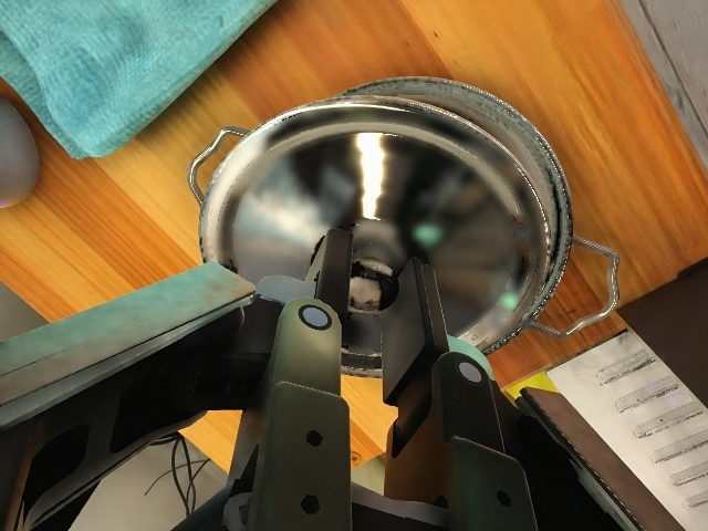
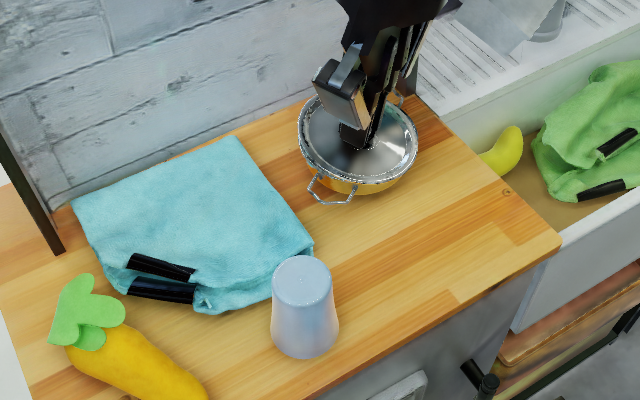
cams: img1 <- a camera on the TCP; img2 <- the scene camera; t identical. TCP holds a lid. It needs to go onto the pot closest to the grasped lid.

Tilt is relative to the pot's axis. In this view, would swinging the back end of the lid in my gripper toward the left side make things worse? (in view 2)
No
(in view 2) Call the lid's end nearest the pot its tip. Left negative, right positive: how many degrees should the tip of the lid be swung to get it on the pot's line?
13°
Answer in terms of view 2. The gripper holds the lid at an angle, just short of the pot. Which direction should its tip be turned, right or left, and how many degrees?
Right, 13 degrees
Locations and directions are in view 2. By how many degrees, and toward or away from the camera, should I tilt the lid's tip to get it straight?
2 degrees, toward the camera.
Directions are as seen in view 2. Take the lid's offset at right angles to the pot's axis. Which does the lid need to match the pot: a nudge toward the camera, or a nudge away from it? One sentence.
It needs a nudge away from the camera.
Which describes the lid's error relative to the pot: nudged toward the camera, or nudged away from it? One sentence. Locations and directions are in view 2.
It's nudged toward the camera.
